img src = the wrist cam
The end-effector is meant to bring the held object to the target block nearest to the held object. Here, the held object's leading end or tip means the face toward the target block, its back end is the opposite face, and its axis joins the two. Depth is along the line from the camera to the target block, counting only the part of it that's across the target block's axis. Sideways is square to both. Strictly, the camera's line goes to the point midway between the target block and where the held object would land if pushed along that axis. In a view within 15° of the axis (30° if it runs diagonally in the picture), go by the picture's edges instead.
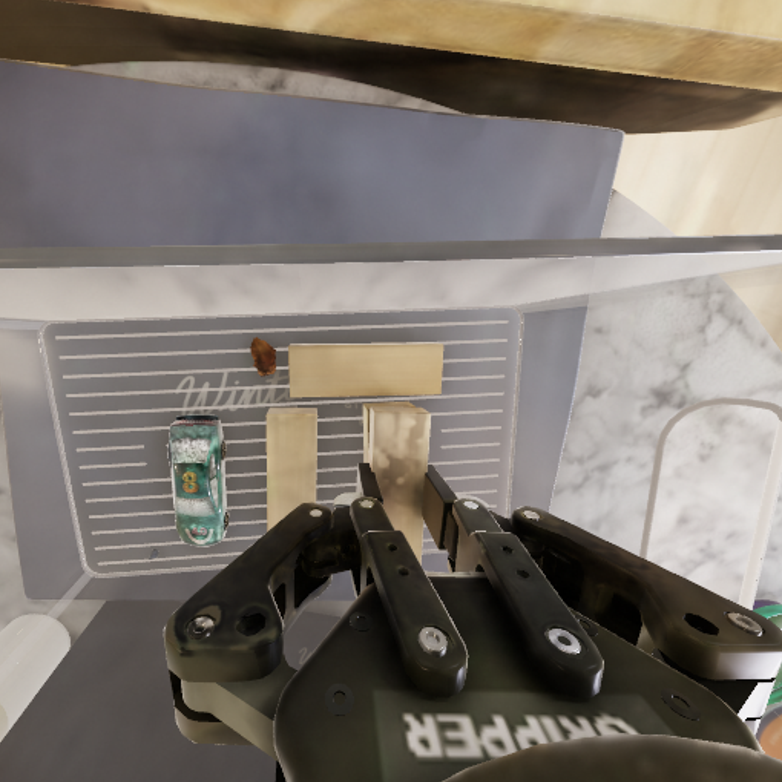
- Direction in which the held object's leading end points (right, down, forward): [-0.02, -0.13, 0.99]

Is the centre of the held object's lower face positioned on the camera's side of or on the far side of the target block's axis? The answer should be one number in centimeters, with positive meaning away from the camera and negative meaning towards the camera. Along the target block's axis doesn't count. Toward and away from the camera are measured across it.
-0.25

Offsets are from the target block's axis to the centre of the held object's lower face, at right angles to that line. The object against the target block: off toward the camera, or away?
toward the camera
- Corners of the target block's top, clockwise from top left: [366, 409], [417, 406], [415, 542], [368, 546]

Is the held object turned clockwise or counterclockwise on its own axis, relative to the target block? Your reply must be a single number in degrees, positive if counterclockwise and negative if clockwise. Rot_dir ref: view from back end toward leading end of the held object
-4

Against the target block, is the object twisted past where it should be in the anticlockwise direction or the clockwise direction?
clockwise

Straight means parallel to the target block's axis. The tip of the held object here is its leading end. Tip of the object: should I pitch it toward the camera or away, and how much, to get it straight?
Toward, 4°

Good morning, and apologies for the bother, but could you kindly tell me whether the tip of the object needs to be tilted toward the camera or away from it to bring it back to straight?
Toward
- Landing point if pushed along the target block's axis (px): [389, 475]
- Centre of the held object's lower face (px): [392, 480]
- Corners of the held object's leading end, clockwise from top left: [370, 406], [421, 407], [413, 551], [364, 550]
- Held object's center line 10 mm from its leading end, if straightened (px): [397, 490]

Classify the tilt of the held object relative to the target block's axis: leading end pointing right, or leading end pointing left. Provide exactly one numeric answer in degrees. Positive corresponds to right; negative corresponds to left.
1

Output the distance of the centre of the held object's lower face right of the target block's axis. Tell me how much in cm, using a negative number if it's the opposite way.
-0.05
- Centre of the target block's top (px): [392, 478]
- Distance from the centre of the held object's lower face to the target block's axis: 0.25 cm
